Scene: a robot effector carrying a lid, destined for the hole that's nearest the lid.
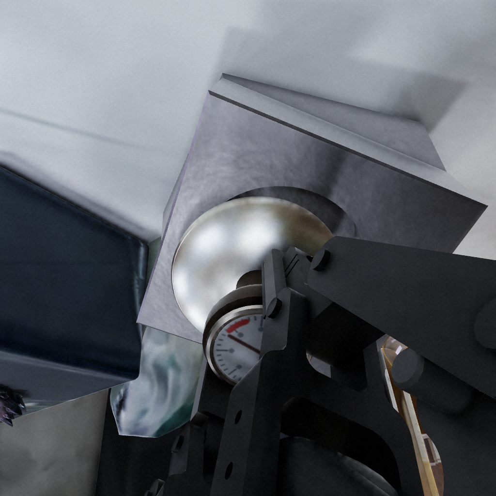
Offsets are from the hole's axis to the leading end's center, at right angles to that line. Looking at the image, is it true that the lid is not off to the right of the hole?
Yes
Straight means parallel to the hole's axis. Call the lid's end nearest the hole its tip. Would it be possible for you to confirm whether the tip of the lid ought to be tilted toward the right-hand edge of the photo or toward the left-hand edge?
It ought to be tilted toward the right-hand edge.
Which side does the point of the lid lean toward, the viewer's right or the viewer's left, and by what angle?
The viewer's left, 3°
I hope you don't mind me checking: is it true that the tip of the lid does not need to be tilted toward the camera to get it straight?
No
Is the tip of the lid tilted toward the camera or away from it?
away
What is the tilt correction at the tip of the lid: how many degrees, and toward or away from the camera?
5° toward the camera
